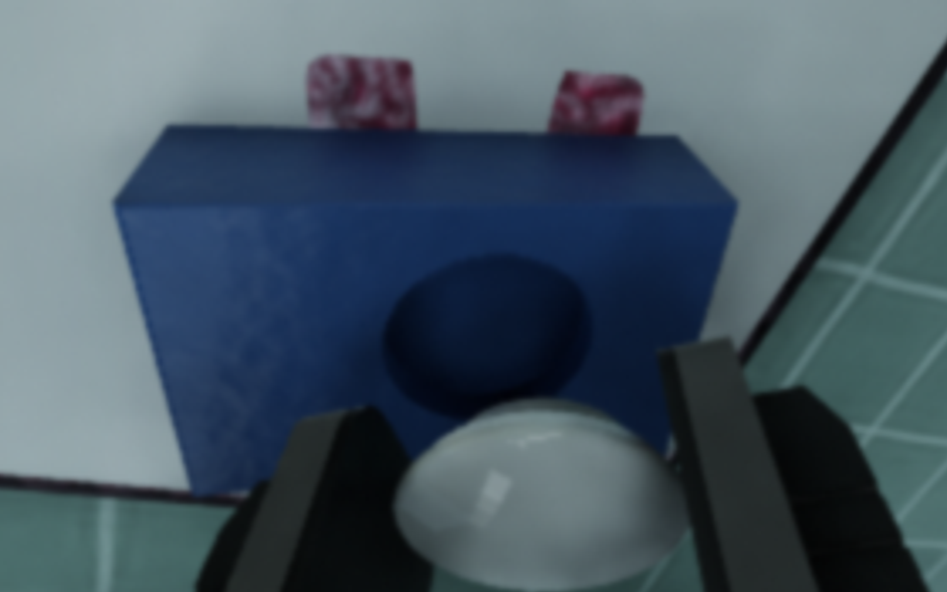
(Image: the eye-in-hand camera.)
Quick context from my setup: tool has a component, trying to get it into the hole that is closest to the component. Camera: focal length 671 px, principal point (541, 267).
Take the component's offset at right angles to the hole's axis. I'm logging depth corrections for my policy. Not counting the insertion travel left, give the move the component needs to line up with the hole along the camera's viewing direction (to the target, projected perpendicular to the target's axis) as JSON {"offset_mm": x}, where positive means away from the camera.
{"offset_mm": 12.7}
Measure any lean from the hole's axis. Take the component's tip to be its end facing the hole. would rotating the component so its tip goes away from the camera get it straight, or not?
yes
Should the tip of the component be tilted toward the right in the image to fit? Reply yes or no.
no
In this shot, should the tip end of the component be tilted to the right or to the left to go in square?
It should be tilted to the left.
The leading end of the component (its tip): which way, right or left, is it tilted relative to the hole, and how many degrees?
Right, 12°
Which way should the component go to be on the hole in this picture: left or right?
left
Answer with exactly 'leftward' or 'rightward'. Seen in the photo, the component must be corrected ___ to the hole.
leftward
